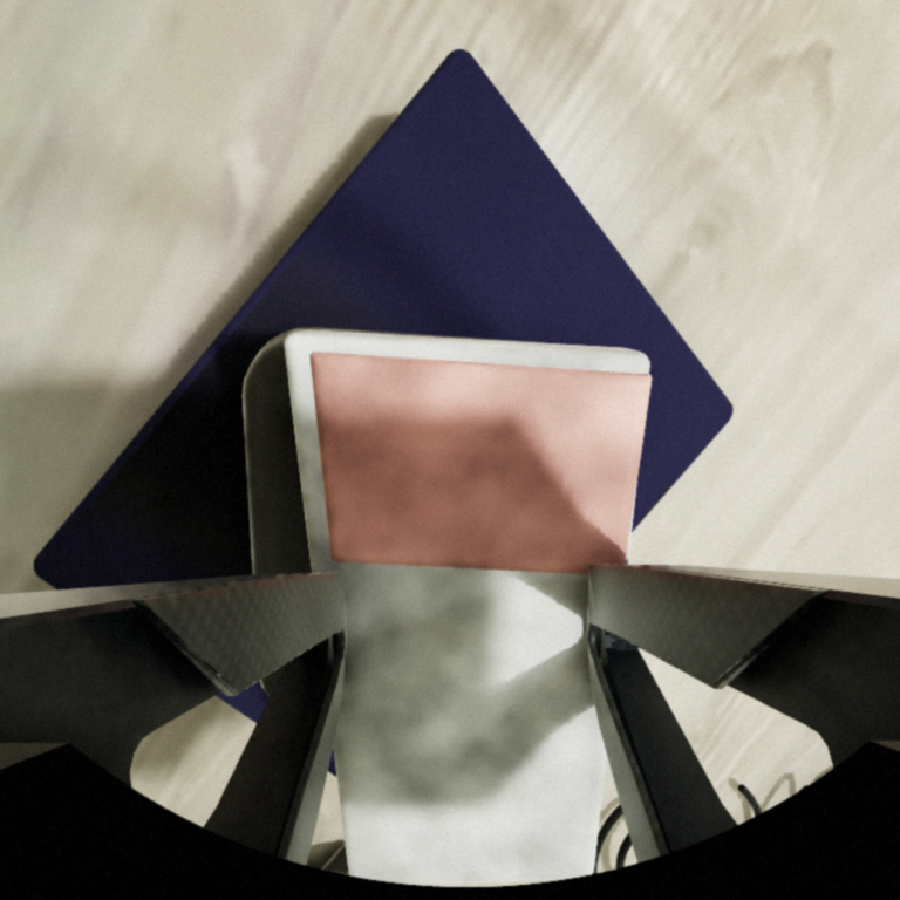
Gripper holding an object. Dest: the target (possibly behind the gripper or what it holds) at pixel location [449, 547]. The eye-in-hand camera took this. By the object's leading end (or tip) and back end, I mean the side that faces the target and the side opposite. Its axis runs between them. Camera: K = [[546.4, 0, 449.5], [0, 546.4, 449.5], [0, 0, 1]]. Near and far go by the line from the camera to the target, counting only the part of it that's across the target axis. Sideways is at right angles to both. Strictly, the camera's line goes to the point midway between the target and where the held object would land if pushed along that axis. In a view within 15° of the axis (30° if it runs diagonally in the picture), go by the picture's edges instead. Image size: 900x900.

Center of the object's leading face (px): (476, 616)
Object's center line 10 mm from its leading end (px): (478, 651)
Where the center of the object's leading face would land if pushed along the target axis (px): (445, 547)
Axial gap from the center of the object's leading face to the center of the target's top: 26 mm
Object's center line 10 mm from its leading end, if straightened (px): (493, 653)
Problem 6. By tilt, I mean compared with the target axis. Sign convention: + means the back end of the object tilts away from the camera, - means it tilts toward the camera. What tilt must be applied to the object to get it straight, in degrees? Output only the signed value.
+7
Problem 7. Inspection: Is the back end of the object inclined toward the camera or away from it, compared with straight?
The back end is inclined 7° toward the camera.
